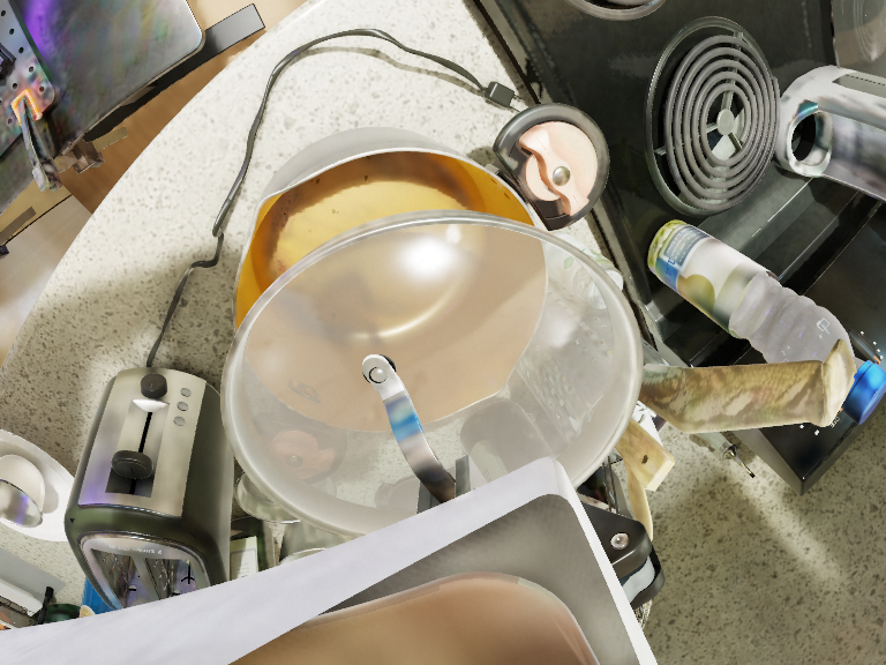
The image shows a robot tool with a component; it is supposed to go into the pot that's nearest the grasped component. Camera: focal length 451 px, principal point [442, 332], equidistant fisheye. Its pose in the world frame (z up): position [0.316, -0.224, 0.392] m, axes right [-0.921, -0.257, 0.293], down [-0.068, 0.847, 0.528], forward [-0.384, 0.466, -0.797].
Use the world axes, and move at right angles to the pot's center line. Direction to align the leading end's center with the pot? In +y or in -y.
-y
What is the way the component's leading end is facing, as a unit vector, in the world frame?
[-0.14, -0.03, -0.99]
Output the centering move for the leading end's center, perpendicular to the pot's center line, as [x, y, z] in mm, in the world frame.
[5.1, -11.3, 0.0]
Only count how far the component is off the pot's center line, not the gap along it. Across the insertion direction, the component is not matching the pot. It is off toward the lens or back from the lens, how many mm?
Back from the lens, 12.2 mm.
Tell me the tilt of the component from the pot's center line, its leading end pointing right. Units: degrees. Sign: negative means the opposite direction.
8
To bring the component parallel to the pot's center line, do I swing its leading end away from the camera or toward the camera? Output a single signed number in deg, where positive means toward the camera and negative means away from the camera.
3
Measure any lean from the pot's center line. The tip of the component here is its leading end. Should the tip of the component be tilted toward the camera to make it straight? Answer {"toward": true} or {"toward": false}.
{"toward": true}
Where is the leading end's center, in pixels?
[435, 397]
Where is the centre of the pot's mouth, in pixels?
[401, 313]
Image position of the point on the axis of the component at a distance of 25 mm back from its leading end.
[442, 428]
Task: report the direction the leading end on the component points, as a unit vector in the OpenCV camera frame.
[-0.15, -0.54, 0.83]
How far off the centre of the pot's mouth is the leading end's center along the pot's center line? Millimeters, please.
75.4 mm
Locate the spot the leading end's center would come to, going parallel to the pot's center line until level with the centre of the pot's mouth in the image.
[405, 328]
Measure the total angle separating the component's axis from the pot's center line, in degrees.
8
